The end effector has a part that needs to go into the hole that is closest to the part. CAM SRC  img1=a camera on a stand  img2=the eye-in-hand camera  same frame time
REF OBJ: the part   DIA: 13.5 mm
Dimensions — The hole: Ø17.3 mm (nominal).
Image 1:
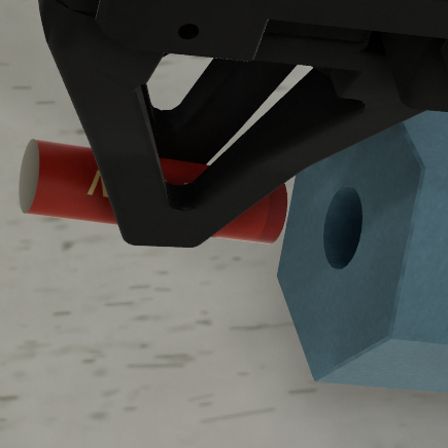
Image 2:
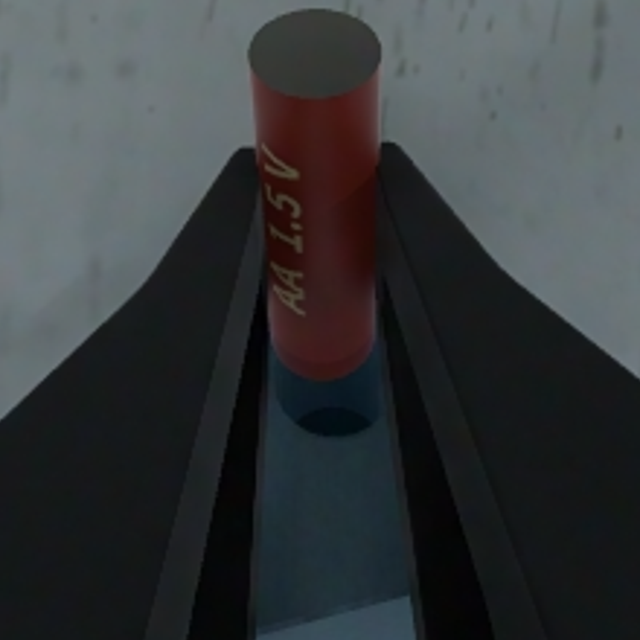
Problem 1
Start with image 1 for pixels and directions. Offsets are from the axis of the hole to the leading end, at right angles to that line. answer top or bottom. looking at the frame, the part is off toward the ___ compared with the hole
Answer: top
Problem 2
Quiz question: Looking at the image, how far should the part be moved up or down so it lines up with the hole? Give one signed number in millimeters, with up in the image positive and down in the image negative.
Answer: -1.5 mm
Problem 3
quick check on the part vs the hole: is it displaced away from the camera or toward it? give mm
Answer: toward the camera, 4.0 mm
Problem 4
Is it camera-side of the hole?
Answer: Yes.
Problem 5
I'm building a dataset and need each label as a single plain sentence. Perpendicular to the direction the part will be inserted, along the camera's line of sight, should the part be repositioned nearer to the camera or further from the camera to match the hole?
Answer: It should be repositioned further from the camera.
